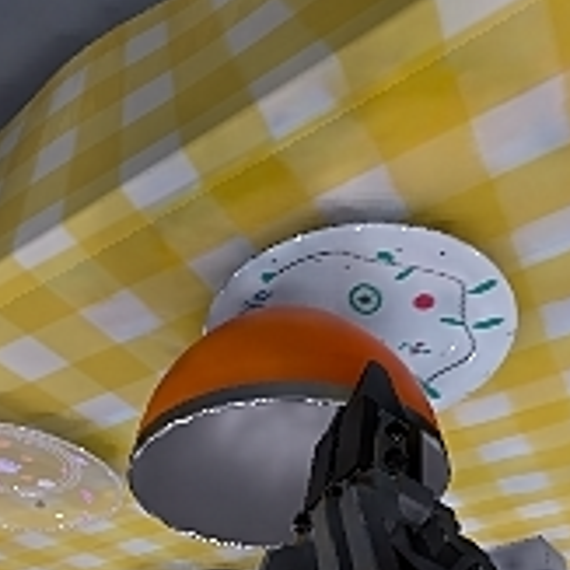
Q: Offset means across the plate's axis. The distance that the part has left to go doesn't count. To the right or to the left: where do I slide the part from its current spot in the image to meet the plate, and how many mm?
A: To the right, 32 mm
